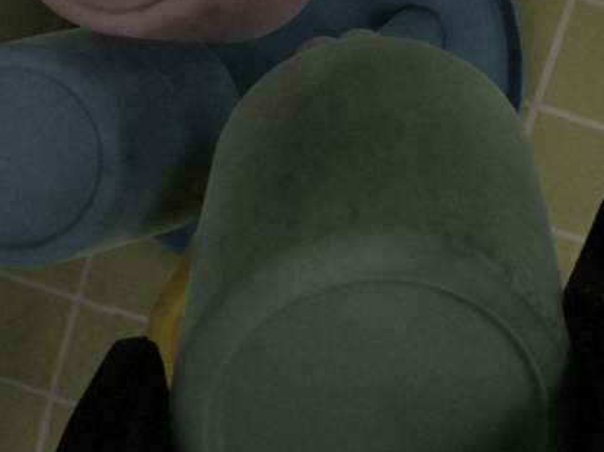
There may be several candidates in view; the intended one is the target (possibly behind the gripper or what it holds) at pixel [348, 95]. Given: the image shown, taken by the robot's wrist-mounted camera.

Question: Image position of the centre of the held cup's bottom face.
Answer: x=376, y=195

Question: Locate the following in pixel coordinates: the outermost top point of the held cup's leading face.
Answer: x=374, y=34

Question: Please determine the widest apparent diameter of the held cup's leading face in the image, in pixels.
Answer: 326 px

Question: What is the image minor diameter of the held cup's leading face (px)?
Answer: 303 px

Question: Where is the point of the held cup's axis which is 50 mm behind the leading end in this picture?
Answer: x=375, y=308

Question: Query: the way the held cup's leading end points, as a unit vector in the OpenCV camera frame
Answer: [-0.07, -0.25, 0.97]

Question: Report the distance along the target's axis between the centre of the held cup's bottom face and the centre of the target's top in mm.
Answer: Hard to tell from nearly end-on: probably 0 to 18 mm. A side view would help.

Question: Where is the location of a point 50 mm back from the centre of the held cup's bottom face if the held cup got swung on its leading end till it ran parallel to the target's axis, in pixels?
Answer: x=337, y=273

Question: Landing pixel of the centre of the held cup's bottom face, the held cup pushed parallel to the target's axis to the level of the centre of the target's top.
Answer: x=382, y=182

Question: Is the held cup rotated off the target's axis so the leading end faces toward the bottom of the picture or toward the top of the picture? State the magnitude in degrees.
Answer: up, 7.3 degrees

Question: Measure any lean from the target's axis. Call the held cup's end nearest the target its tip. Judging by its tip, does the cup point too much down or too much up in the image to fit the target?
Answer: up

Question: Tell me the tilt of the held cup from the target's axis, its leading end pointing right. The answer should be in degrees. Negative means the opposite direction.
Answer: -7.5

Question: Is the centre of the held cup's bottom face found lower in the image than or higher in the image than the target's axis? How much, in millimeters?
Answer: lower, 22 mm

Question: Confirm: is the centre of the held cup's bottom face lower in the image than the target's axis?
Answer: yes

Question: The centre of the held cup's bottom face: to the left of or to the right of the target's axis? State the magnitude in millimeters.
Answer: right, 8 mm

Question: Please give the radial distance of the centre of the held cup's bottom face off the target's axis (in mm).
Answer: 23 mm
